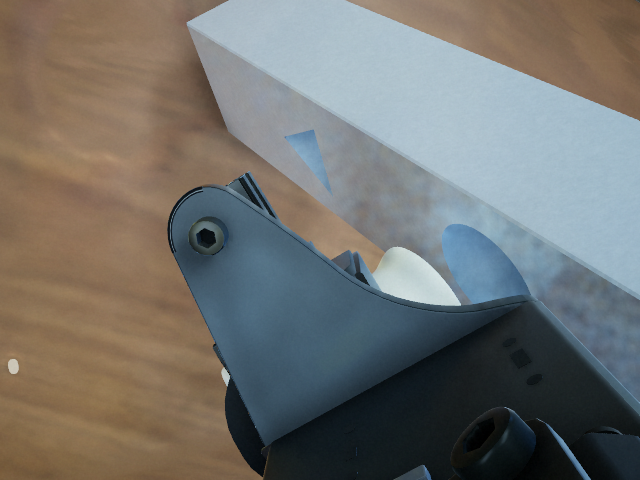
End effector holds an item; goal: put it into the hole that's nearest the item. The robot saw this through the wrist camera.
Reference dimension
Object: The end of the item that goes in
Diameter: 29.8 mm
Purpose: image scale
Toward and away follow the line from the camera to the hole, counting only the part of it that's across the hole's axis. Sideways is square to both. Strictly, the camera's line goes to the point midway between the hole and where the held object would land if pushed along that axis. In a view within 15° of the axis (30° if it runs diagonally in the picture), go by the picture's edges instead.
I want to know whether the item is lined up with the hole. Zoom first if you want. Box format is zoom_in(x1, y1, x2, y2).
zoom_in(320, 110, 580, 370)
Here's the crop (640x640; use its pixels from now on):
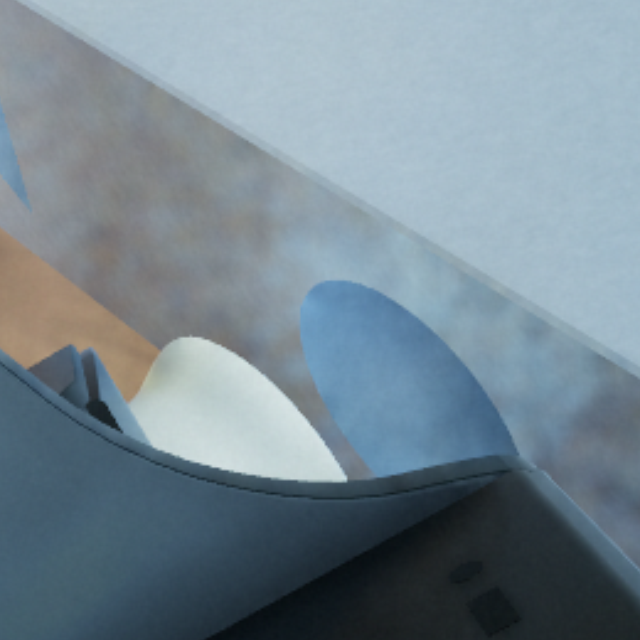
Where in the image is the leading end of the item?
(264, 464)
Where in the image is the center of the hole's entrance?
(408, 414)
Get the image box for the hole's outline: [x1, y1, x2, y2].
[299, 279, 529, 546]
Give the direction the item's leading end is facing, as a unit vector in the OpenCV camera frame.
[0.79, -0.54, 0.30]
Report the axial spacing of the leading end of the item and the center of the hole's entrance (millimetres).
14.3
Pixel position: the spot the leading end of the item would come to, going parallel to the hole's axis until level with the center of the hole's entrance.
(371, 384)
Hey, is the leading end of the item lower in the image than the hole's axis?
no
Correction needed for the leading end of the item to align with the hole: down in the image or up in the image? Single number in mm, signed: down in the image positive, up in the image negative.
+4.5
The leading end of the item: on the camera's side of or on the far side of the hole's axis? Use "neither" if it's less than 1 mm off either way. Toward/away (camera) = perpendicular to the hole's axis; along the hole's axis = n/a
far side
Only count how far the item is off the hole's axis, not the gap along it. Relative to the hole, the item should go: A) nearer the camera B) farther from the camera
A
